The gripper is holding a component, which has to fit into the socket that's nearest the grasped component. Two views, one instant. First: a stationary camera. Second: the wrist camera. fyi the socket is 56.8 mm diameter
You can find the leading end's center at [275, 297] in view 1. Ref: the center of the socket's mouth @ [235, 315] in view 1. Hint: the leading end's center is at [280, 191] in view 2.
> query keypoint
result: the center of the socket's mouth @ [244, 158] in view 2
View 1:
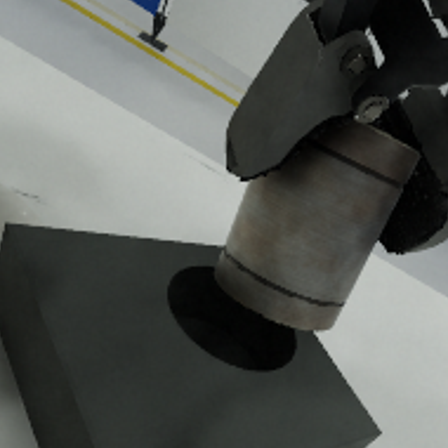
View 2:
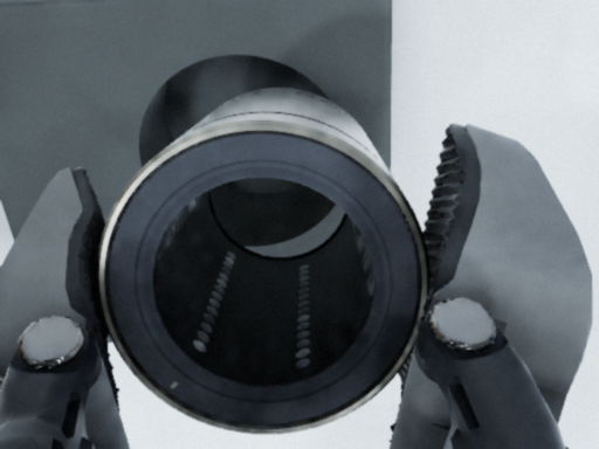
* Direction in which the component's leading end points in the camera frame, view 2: [0.01, -0.26, 0.96]
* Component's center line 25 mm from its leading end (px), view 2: [275, 215]
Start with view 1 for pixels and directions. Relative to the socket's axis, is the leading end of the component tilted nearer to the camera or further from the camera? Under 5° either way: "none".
Nearer
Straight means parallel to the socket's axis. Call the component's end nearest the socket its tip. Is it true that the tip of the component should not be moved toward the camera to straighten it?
Yes
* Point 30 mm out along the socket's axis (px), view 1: [273, 260]
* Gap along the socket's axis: 13.5 mm
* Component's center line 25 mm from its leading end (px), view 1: [301, 240]
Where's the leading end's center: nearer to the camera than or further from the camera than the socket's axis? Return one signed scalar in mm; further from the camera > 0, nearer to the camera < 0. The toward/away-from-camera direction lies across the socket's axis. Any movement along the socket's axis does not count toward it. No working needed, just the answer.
6.6
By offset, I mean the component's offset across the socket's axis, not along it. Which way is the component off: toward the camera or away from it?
Away from the camera, 6.6 mm.
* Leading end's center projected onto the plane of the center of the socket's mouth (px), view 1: [259, 320]
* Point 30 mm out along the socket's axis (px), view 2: [228, 215]
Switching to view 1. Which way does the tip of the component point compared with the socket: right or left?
Right
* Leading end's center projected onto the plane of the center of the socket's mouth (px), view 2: [284, 166]
